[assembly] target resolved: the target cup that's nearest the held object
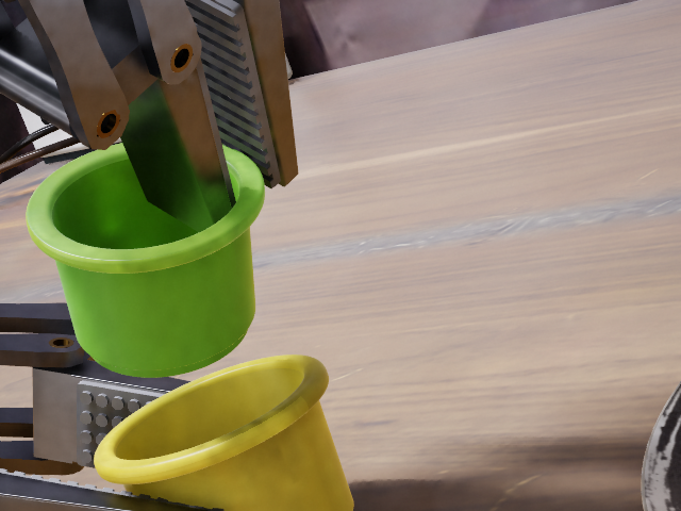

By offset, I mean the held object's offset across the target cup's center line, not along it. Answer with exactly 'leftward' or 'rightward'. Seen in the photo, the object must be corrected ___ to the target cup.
rightward

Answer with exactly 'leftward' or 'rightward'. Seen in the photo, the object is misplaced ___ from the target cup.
leftward

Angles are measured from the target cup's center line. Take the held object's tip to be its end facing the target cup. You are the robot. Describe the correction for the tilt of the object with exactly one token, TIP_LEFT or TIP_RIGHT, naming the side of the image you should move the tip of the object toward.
TIP_RIGHT

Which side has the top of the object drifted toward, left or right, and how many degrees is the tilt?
Right, 11°

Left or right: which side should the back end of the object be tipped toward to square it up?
Left

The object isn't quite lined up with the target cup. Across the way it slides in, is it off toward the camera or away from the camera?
away

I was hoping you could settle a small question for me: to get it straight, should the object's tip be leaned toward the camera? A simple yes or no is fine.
Yes

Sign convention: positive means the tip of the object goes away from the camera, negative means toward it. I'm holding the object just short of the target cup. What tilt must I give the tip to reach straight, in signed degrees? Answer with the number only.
-21
